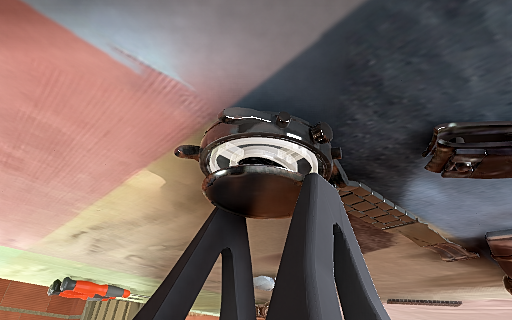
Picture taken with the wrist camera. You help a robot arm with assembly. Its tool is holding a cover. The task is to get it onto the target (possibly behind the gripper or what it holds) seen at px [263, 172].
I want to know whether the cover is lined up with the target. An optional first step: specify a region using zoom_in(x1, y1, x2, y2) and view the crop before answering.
zoom_in(160, 90, 390, 320)
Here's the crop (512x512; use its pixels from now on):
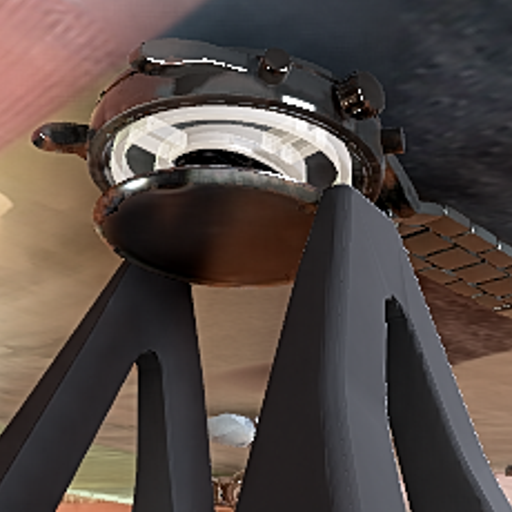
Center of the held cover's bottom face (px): [224, 228]
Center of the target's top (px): [229, 183]
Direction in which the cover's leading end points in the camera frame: [0.08, -0.85, 0.52]
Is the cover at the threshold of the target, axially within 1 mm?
No
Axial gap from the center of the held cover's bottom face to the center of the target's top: 5 mm
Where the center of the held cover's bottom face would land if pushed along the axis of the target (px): [227, 196]
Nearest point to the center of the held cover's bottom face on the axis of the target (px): [226, 216]
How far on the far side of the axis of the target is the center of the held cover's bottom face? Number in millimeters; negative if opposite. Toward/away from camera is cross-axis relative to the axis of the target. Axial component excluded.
4
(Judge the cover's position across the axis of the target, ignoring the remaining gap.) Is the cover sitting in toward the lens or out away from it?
out
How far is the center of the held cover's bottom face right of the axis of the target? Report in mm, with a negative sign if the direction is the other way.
0
